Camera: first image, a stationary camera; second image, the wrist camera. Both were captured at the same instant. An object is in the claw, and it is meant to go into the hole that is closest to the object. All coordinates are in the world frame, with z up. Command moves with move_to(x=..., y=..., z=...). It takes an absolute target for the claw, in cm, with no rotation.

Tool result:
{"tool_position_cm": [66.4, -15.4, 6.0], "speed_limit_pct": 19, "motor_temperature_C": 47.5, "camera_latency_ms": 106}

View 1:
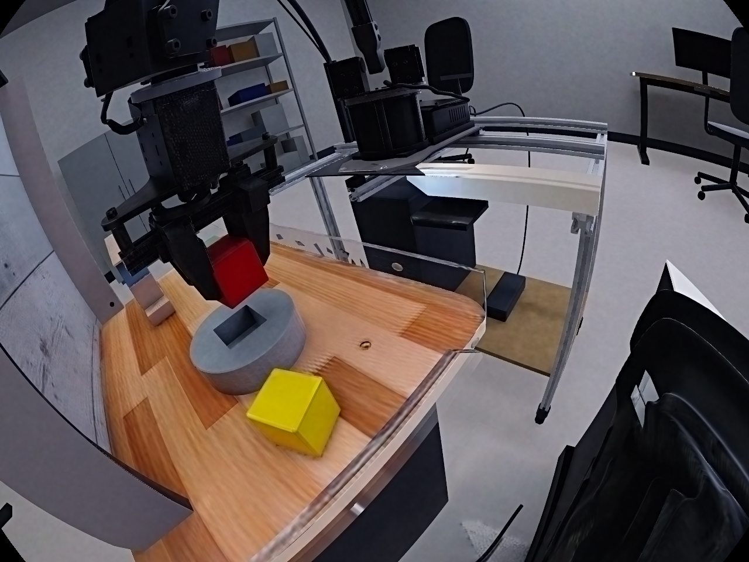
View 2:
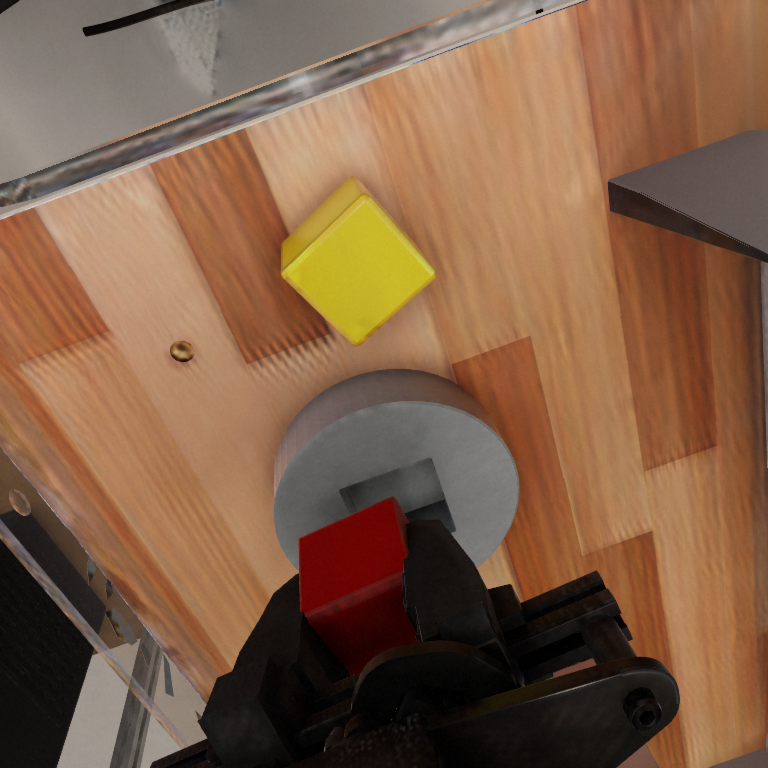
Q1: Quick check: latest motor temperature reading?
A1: 47.5 C
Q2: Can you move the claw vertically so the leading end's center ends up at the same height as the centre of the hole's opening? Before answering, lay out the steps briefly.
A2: Now at [66.4, -15.4, 6.0]
Move by [0.0, 0.0, -2.7]
x: 66.4 + 0.0 = 66.4
y: -15.4 + 0.0 = -15.4
z: 6.0 - 2.7 = 3.3
Answer: move_to(x=66.4, y=-15.4, z=3.3)
